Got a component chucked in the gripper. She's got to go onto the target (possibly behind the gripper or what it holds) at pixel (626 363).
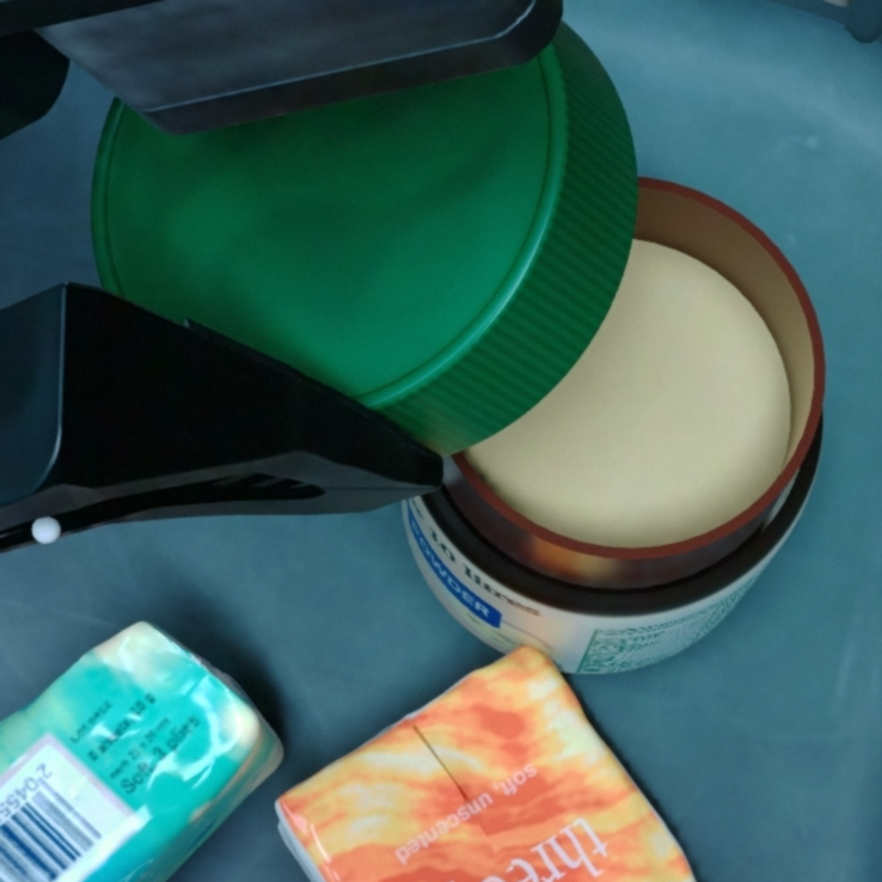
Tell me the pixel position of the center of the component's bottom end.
(400, 219)

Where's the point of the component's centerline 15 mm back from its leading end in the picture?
(347, 183)

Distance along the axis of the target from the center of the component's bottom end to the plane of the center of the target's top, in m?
0.0330 m

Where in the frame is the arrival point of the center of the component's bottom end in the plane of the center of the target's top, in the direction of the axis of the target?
(400, 299)

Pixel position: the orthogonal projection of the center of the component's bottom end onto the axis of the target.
(649, 289)

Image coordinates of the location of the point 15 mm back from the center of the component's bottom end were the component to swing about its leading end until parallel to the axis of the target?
(400, 177)

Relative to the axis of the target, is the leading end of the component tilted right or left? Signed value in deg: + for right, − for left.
26

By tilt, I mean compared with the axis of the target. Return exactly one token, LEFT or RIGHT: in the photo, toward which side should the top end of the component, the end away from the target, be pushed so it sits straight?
RIGHT

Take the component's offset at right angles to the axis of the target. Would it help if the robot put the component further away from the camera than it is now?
No

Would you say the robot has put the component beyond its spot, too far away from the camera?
Yes

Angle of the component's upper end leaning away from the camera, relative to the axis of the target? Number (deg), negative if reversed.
-6

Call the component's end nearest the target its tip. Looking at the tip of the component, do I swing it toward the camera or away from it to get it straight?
Toward
